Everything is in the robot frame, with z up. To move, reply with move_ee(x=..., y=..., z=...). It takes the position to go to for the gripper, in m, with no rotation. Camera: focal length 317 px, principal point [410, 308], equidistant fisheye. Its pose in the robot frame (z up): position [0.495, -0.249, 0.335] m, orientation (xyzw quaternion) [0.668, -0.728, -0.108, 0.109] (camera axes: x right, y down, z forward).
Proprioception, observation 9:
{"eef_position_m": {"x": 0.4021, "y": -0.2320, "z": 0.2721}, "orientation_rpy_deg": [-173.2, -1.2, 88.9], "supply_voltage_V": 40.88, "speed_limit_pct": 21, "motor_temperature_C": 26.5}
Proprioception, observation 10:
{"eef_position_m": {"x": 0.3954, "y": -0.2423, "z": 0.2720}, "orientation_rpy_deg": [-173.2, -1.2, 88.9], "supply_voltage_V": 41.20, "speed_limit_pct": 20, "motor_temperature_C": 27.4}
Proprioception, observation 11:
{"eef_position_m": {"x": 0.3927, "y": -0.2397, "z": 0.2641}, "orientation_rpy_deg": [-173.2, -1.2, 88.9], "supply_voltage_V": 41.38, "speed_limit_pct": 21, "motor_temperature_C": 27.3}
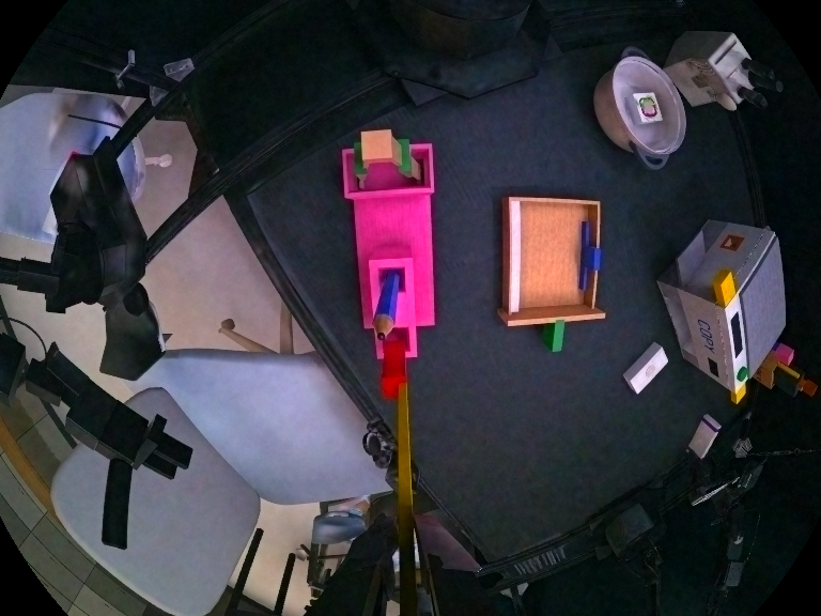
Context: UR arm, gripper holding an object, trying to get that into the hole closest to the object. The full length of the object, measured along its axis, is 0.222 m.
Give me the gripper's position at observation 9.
{"x": 0.4021, "y": -0.2320, "z": 0.2721}

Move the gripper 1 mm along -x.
move_ee(x=0.3917, y=-0.2397, z=0.2641)

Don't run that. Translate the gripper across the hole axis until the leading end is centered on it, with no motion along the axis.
move_ee(x=0.3960, y=-0.2399, z=0.2641)
